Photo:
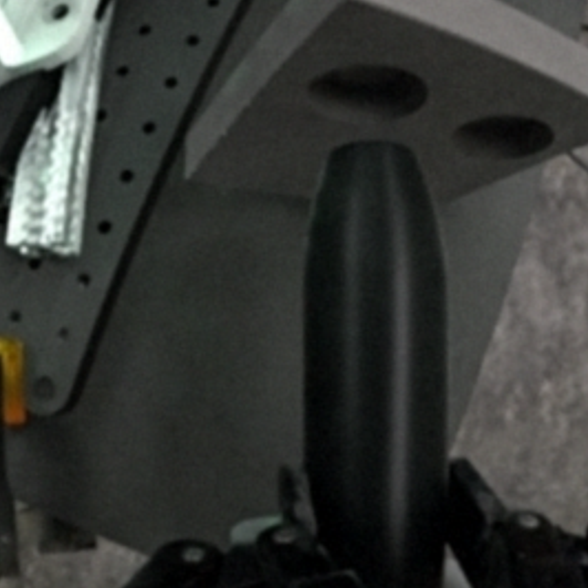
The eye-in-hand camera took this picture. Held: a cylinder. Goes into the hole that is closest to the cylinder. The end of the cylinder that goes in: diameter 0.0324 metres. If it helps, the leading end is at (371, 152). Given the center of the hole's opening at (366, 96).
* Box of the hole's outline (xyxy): [304, 63, 428, 123]
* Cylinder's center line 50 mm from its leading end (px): (375, 332)
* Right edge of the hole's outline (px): (428, 95)
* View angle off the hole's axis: 60°
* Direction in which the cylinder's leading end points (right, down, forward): [-0.01, -1.00, -0.09]
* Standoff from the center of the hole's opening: 2.0 cm
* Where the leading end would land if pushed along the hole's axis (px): (368, 91)
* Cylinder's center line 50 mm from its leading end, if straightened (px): (378, 330)
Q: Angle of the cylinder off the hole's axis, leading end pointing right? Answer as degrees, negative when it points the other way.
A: +1
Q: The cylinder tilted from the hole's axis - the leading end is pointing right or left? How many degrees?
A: Right, 1°
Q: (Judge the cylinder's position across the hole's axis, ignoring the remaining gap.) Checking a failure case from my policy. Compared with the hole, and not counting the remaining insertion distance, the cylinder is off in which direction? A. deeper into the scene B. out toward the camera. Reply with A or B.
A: B
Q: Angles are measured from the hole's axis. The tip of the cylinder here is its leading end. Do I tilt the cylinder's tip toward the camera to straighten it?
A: No.
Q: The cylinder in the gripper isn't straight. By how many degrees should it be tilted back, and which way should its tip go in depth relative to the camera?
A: 4°, tip away from the camera
